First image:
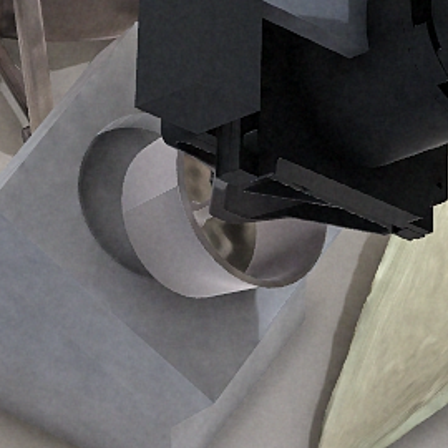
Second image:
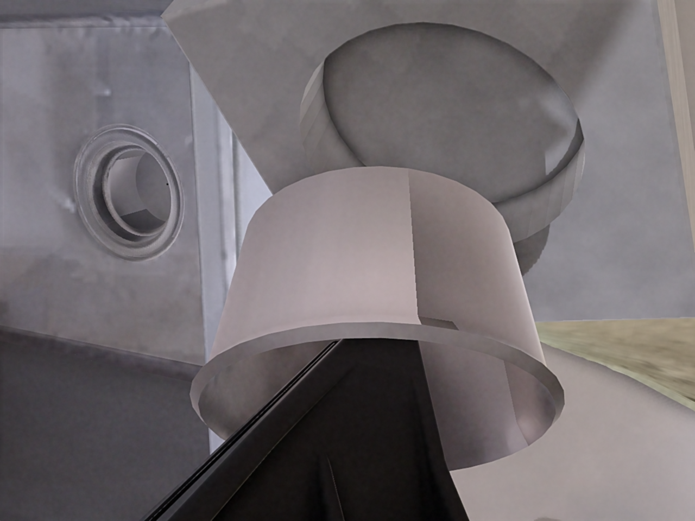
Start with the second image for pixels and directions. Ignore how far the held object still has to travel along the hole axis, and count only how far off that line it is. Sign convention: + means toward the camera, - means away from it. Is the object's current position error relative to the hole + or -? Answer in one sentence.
The error is -.
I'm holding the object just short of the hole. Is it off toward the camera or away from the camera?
It's off away from the camera.
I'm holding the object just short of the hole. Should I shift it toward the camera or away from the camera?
I should shift it toward the camera.
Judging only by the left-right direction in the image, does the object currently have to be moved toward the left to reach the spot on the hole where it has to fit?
No
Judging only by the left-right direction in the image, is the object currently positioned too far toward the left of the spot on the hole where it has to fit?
Yes
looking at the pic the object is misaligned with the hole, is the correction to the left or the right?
to the right
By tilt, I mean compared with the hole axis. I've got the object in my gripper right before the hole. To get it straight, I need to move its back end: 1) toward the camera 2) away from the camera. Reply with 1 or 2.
1
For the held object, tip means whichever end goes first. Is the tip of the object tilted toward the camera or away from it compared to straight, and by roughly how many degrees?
Toward the camera, 3.6°
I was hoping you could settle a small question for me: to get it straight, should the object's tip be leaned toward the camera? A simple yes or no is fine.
No
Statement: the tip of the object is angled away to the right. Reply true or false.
false
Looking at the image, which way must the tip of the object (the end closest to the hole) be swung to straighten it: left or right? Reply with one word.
right
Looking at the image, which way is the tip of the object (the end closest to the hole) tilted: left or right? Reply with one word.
left
